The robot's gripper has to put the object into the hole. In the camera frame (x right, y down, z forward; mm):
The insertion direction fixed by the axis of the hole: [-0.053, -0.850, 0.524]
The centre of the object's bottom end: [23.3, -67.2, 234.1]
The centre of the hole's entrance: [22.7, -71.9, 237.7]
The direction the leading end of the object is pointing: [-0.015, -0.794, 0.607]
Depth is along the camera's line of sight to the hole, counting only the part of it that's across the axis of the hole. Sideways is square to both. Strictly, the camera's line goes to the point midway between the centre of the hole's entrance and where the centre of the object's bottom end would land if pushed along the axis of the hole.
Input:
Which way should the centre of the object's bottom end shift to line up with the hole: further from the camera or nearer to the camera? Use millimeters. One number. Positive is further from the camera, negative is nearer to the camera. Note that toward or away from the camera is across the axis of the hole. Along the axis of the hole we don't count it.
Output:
0.6

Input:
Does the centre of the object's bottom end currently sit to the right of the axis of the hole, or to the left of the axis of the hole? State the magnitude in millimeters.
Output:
0.4 mm right

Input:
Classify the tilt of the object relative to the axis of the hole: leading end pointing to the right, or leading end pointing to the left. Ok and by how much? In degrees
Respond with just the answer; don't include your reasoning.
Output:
1 degree right

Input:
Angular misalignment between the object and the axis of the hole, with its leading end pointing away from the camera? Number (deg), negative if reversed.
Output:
6
